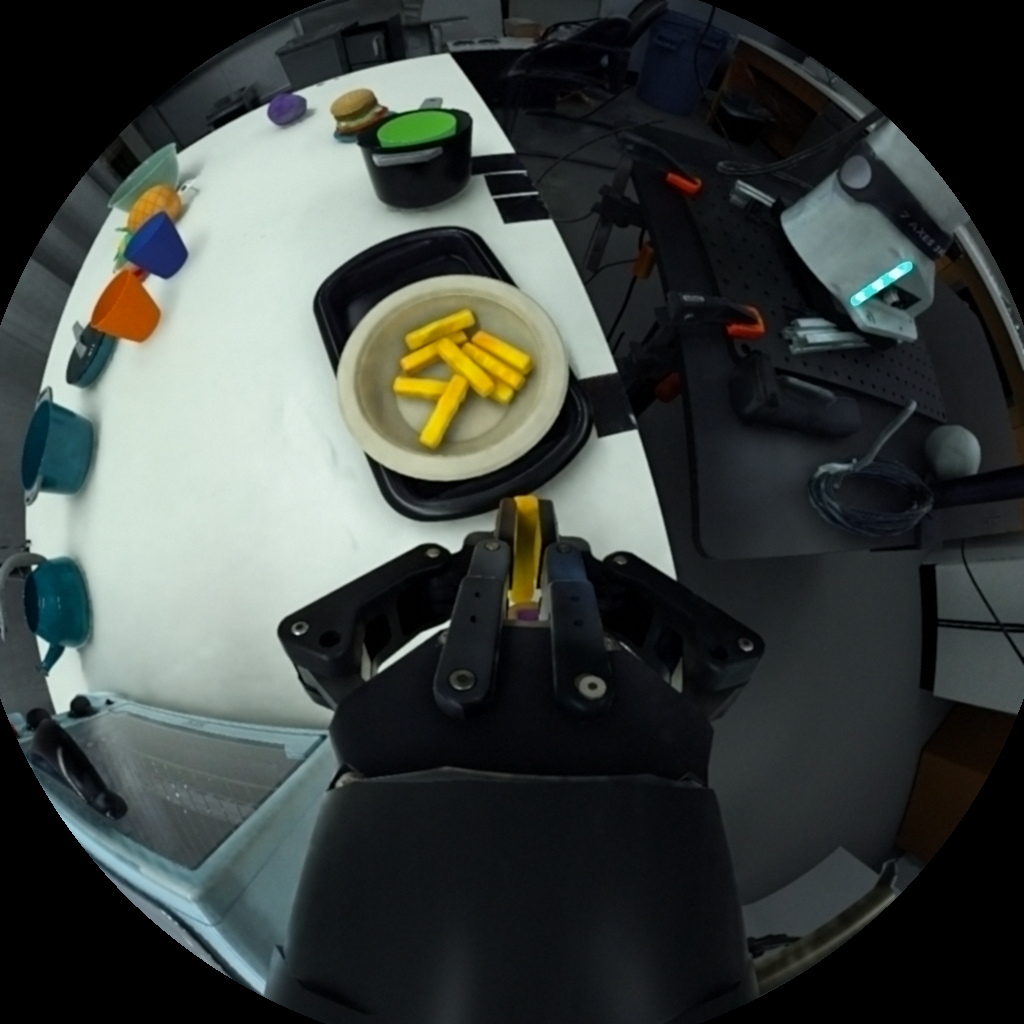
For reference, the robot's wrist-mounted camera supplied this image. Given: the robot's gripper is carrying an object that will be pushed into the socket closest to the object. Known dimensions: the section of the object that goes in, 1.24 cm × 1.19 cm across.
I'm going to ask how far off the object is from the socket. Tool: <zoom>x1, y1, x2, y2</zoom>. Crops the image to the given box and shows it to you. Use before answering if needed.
<zoom>400, 470, 590, 660</zoom>
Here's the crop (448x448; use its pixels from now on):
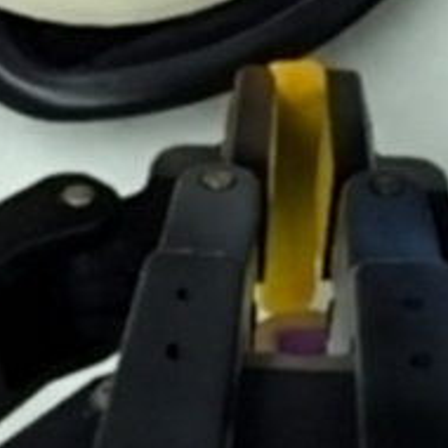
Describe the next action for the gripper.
Twist the object 11° clockwise, as seen from its tail end. Shift the object 7.2 mm right and 4.8 mm away from the camera. Then push it straight in.
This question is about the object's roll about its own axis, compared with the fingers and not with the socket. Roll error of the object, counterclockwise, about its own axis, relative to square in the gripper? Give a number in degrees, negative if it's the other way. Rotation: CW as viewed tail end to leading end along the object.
14
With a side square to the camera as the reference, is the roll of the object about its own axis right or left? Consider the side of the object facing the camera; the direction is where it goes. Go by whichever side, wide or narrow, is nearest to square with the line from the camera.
Right
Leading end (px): (281, 299)
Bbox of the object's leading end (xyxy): [251, 280, 313, 319]
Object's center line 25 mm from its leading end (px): (289, 202)
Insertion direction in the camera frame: [-0.06, 0.88, 0.48]
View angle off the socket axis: 45°
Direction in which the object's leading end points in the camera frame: [-0.05, 0.88, 0.47]
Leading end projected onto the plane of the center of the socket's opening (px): (275, 362)
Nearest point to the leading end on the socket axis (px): (317, 288)
